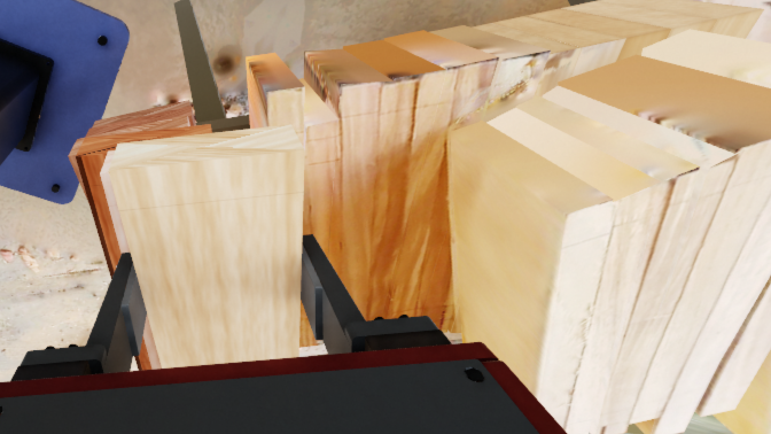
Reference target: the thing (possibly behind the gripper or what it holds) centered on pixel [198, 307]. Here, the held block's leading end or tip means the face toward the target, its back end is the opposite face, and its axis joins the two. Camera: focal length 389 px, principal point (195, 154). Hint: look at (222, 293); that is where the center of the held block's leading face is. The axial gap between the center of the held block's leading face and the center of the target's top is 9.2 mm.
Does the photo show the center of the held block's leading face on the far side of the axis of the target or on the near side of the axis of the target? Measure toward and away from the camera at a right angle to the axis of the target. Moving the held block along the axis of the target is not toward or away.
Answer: Near side
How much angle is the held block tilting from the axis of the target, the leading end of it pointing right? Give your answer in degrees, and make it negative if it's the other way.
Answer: 0.8
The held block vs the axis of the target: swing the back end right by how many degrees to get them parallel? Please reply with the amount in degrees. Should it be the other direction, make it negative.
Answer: 0.8
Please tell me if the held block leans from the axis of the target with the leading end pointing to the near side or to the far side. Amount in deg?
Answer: Near side, 1.2 degrees
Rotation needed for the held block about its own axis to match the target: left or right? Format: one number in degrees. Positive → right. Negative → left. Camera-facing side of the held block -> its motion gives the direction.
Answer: 0.5
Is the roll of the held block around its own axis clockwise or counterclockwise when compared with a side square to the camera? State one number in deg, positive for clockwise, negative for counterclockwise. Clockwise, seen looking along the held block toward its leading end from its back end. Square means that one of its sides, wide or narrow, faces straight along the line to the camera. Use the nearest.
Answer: -1.1
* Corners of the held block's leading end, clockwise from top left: (117, 143), (291, 124), (289, 388), (180, 397)
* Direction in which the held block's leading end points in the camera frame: [-0.01, -0.50, 0.87]
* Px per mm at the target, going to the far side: 1.1
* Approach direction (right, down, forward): [-0.03, -0.48, 0.88]
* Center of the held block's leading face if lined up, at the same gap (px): (198, 320)
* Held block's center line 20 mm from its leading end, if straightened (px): (226, 324)
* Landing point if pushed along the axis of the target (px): (221, 280)
